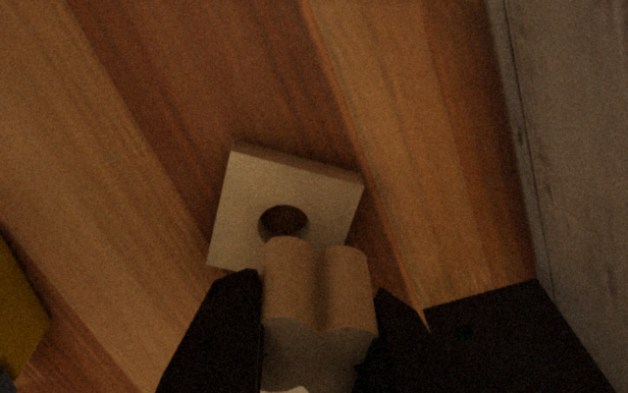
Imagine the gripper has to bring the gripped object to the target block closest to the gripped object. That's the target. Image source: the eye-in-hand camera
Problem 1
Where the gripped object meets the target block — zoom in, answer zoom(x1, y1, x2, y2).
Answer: zoom(120, 0, 490, 370)
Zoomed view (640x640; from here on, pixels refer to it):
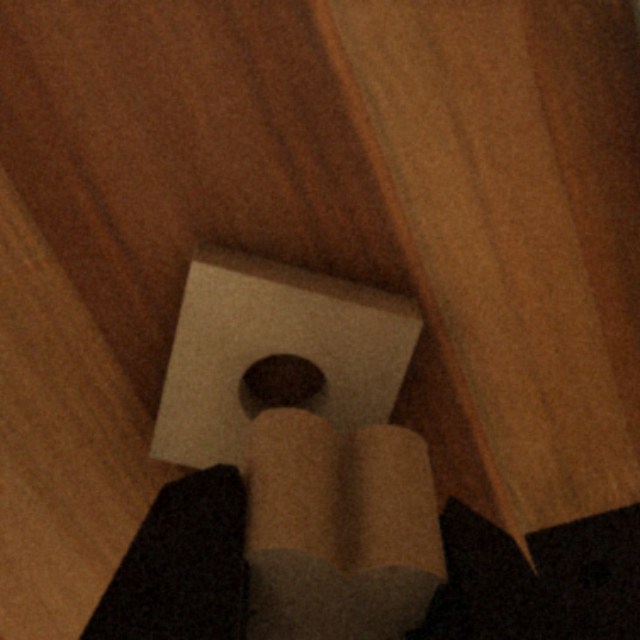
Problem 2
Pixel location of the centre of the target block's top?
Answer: (281, 393)
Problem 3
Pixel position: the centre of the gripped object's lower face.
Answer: (328, 479)
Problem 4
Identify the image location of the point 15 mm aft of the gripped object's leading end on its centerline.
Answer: (328, 555)
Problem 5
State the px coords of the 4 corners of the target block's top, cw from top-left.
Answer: (191, 260), (429, 317), (358, 505), (145, 463)
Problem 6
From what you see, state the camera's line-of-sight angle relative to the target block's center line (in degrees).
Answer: 32.3
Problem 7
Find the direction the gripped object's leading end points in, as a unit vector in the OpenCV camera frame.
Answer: [-0.01, -0.55, 0.84]
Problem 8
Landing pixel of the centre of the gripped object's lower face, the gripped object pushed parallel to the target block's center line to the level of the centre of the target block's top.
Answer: (322, 367)
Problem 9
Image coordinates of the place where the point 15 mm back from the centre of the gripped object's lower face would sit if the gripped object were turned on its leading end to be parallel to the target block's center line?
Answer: (331, 549)
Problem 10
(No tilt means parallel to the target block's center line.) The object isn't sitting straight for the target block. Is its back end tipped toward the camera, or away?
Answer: Away
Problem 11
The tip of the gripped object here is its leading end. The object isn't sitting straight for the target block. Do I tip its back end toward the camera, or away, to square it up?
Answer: Toward
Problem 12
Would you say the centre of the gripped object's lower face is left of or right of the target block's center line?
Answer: Right
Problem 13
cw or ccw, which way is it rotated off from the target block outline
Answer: ccw
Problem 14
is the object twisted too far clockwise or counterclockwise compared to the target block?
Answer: counterclockwise
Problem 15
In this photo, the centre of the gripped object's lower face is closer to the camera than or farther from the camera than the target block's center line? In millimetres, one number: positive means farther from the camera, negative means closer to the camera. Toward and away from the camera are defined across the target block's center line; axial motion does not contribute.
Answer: -5.7
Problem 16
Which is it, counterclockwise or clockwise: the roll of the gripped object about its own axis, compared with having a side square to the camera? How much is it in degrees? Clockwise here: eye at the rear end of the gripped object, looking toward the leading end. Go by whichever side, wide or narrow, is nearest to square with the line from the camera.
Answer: 13.1 degrees clockwise
